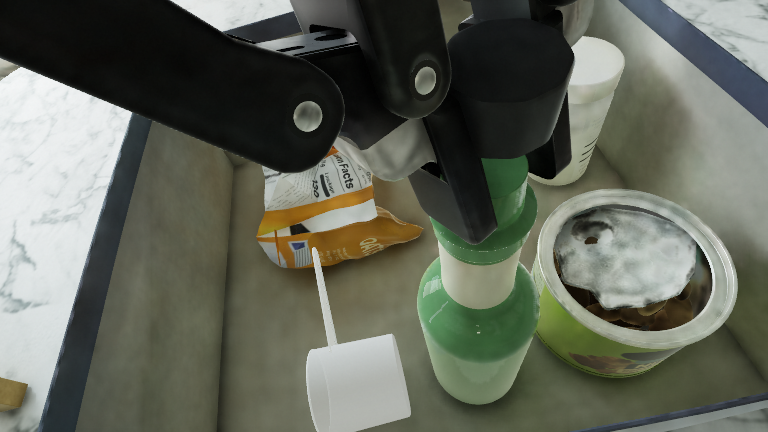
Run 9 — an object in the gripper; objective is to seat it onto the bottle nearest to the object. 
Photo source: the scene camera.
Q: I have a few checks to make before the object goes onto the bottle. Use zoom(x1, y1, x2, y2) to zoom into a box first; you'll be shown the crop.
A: zoom(380, 0, 610, 230)
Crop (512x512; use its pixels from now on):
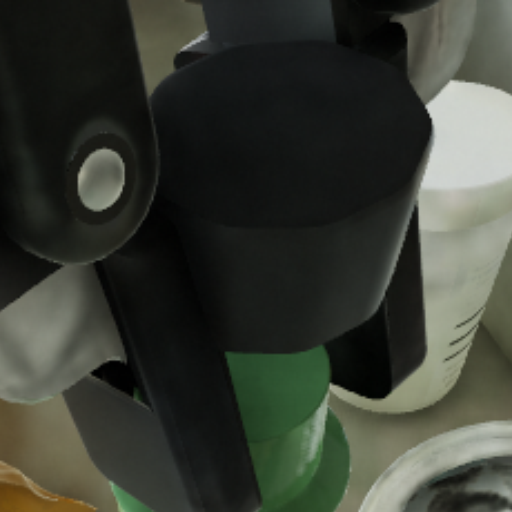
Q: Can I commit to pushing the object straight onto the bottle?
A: No. Tilt the object's rear end 3.8° away from the viewer, pivoting on its lower end. Shift the object 2.2 mm to the left and 0.6 mm toward the viewer. Then guide it straight on.
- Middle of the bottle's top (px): (229, 367)
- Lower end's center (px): (260, 260)
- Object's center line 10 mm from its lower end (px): (270, 172)
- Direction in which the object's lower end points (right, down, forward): [0.16, 0.50, 0.85]
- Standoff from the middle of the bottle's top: 14.1 mm
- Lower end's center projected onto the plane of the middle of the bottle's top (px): (251, 364)
